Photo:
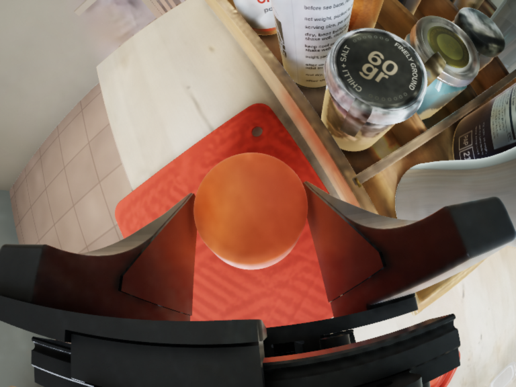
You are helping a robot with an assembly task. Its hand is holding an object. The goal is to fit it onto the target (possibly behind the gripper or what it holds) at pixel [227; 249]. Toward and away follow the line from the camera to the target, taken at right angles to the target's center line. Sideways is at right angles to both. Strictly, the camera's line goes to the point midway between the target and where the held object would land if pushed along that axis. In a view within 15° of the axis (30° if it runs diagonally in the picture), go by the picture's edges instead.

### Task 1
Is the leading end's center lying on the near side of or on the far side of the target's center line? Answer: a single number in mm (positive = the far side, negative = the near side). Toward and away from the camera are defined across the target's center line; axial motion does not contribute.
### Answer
-31.9
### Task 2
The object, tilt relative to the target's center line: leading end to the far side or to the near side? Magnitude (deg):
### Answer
Far side, 11°
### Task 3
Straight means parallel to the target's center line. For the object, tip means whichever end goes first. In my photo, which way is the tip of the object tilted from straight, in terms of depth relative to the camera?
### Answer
Away from the camera
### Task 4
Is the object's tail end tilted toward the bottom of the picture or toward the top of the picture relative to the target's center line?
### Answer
Up
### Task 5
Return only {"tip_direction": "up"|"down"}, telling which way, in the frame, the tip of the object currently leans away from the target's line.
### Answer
{"tip_direction": "down"}
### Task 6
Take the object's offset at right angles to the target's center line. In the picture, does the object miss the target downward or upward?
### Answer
It misses upward in the picture.
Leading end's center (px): (251, 218)
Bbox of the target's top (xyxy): [110, 96, 383, 372]
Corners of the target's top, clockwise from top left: (110, 208), (264, 96), (383, 287), (202, 372)
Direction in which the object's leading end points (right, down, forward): [0.06, 0.28, 0.96]
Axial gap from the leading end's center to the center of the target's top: 18.6 mm
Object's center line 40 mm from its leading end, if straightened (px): (237, 220)
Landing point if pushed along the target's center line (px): (256, 217)
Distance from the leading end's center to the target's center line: 35.7 mm
